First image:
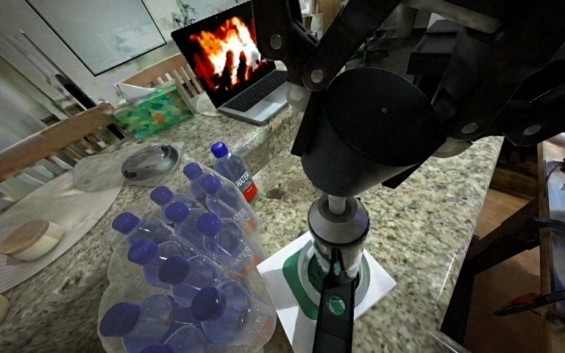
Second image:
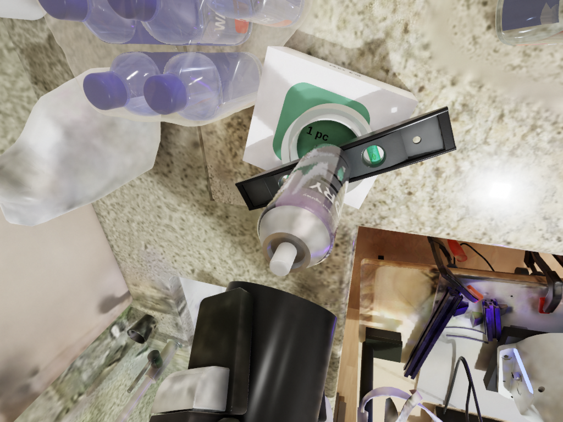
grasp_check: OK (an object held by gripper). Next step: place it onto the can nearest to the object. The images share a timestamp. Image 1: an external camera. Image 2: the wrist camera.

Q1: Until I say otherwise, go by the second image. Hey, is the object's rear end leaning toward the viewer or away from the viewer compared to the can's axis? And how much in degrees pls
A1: away, 28.5 degrees

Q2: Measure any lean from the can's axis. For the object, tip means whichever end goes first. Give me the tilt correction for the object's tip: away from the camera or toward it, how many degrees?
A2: Away from the camera, 28.5°

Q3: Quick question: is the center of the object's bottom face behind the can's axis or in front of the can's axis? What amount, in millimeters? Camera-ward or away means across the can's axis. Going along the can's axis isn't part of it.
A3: in front, 7.2 mm

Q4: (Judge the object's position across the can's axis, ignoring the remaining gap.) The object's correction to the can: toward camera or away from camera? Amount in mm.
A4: Away from camera, 7.2 mm.
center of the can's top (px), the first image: (336, 194)
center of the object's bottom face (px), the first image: (338, 159)
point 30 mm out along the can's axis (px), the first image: (336, 166)
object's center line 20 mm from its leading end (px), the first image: (353, 143)
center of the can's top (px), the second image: (278, 268)
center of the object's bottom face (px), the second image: (281, 302)
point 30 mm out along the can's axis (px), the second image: (258, 312)
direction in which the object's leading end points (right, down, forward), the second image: [0.30, -0.83, 0.46]
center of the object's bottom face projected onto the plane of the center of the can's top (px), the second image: (295, 266)
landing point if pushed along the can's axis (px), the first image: (338, 183)
